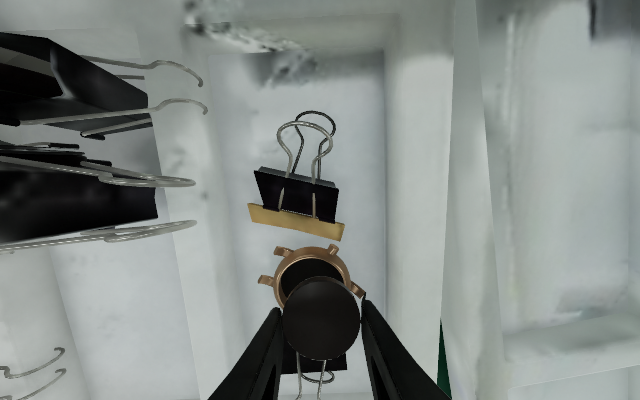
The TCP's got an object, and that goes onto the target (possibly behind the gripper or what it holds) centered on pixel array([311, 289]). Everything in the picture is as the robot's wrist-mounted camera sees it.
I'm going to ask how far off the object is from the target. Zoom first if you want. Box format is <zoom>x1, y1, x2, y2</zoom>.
<zoom>230, 220, 400, 390</zoom>
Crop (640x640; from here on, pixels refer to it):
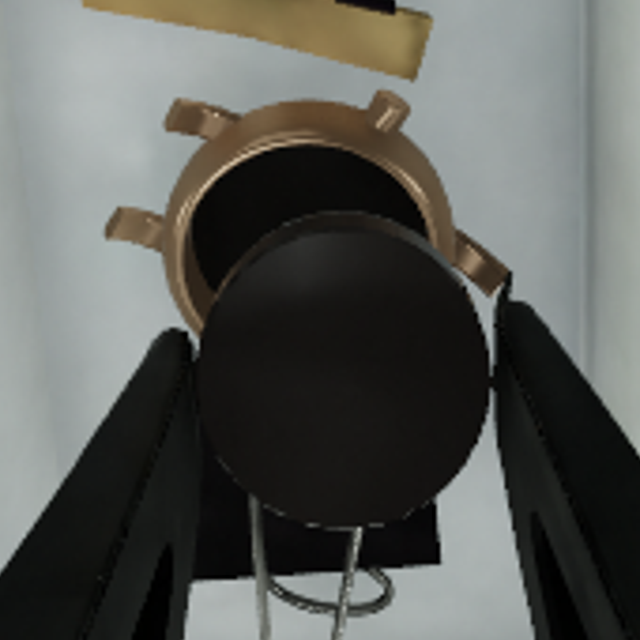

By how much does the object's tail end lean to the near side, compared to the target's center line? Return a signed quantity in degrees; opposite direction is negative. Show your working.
Leading end at [343, 348]
10 mm back along its center line: [343, 393]
If it were straight, that would be at [343, 410]
The difference has a component of 15.6 px to the near side
At about 8.03 px/mm, that's 15.6 / 8.03 = 1.9 mm
Its tail end leans asin(1.9 / 10) = 11° that way, so its leading end points to the far side
Answer: +11

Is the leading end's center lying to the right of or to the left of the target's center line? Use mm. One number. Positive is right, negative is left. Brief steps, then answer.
Leading end at [343, 348], target at [307, 262]
Gap along the axis ≈ 11.4 mm
Pushed straight on, it lands at [342, 292]
Its miss has a component of 35.3 px right
Scale that way ≈ 7.25 px/mm
Offset = 35.3 / 7.25 = 4.9 mm
Answer: +4.9

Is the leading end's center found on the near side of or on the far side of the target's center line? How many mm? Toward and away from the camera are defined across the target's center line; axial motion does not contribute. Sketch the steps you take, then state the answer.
Leading end at [343, 348], target at [307, 262]
Gap along the axis ≈ 11.4 mm
Pushed straight on, it lands at [342, 292]
Its miss has a component of 29.0 px to the far side
Scale that way ≈ 6.66 px/mm
Offset = 29.0 / 6.66 = 4.4 mm
Answer: 4.4 mm to the far side
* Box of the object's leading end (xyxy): [207, 210, 479, 488]
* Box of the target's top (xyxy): [166, 126, 450, 388]
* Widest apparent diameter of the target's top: 285 px
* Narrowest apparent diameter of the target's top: 262 px
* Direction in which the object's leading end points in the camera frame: [0.01, 0.04, 1.00]
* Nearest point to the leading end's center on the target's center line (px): [304, 315]
